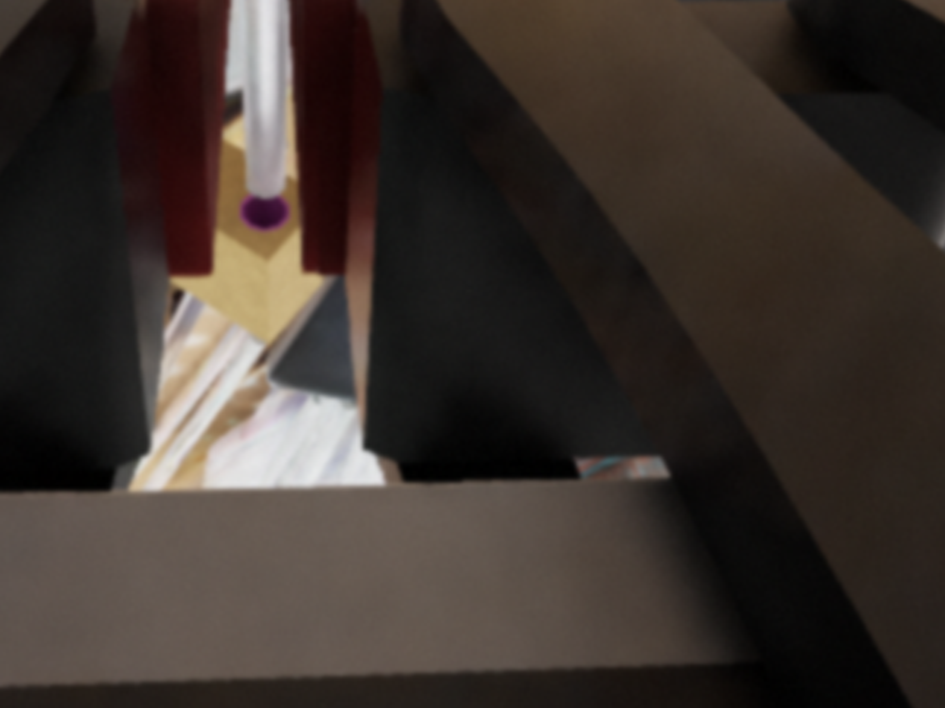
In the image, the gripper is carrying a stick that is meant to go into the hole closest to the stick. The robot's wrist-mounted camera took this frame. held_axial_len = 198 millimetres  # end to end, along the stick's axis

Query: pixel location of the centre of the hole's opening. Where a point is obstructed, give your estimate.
(264, 211)

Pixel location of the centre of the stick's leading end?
(265, 183)

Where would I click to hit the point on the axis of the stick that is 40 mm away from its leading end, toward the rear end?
(263, 21)

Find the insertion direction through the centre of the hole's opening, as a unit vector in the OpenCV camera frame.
[-0.02, 0.65, 0.76]

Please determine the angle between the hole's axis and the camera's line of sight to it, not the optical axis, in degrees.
38°

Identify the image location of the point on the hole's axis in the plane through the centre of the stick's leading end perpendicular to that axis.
(264, 173)

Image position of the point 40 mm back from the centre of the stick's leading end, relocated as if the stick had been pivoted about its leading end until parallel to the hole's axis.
(263, 7)

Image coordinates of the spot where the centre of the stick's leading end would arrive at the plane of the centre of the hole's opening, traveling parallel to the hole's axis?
(266, 220)

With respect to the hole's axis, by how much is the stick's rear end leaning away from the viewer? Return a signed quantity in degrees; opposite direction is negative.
-4

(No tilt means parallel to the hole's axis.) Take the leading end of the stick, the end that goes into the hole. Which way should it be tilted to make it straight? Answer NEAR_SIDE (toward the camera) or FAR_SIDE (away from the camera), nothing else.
NEAR_SIDE

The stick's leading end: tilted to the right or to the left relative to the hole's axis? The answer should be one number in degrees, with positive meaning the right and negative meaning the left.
0

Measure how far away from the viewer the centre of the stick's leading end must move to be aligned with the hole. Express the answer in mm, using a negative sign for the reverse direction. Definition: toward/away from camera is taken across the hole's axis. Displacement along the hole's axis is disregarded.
2

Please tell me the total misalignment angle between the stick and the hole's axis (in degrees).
4°
